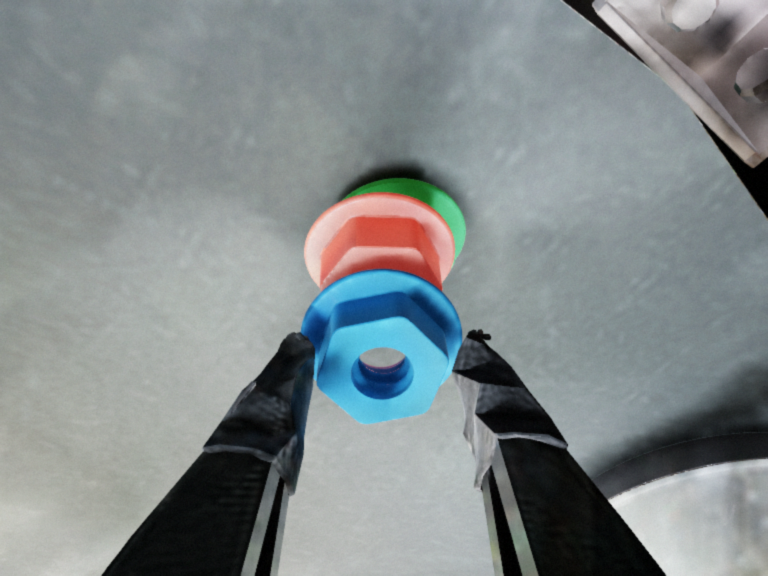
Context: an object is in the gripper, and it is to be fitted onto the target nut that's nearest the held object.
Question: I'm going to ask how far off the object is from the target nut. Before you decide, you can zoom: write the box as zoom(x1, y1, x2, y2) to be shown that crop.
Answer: zoom(260, 210, 500, 450)
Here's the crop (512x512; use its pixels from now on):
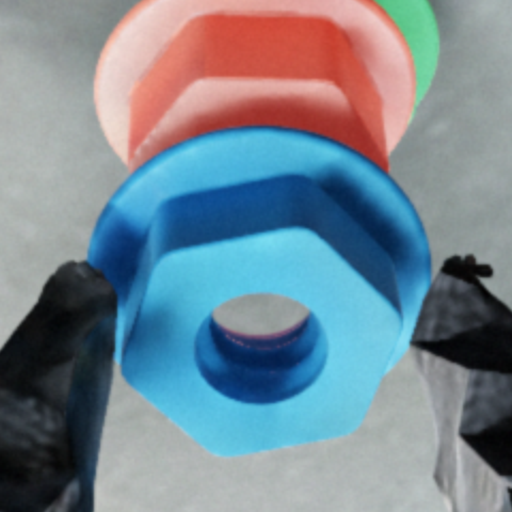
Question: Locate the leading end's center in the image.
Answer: (258, 275)
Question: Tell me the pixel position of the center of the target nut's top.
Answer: (259, 172)
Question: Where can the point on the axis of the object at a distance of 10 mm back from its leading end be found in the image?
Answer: (260, 332)
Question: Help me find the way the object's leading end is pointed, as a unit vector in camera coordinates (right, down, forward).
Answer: [-0.02, -0.47, 0.88]
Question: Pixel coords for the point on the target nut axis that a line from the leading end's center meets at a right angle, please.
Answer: (262, 235)
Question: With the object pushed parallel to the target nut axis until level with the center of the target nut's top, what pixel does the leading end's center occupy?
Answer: (255, 212)
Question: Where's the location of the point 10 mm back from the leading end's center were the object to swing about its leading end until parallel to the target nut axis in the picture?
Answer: (262, 354)
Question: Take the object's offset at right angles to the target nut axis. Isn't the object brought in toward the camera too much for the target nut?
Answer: No
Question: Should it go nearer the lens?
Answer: Yes
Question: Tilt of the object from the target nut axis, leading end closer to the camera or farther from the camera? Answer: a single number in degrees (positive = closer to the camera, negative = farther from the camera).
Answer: -16.6
